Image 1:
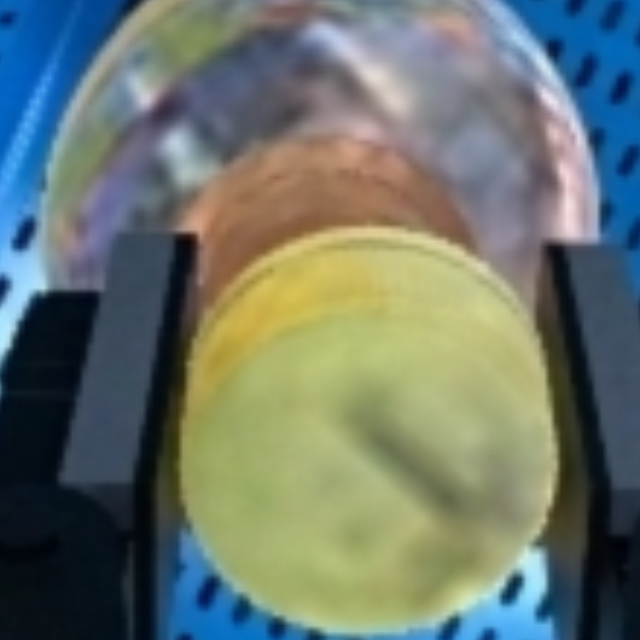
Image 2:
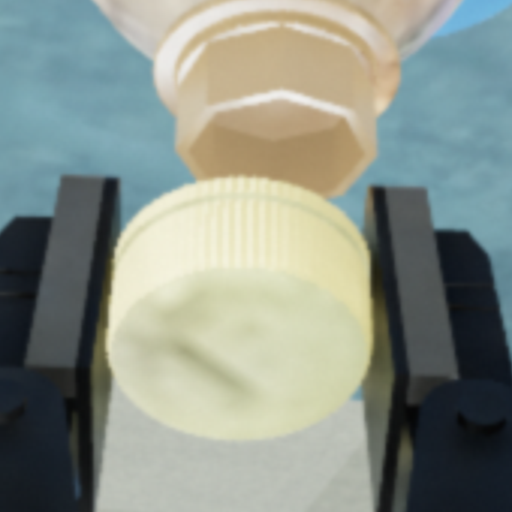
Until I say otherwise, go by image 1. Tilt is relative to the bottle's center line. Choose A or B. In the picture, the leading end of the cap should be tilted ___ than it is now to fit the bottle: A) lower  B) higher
A
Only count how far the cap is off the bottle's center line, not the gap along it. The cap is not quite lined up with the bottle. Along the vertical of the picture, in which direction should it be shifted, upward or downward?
Upward
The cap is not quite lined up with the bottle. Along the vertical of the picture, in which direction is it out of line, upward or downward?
Downward
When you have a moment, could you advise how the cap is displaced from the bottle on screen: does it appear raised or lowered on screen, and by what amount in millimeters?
Lowered, 1.7 mm
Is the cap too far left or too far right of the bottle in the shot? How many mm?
Right, 4.1 mm
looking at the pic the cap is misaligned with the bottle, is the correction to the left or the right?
to the left
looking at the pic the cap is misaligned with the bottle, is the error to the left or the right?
to the right
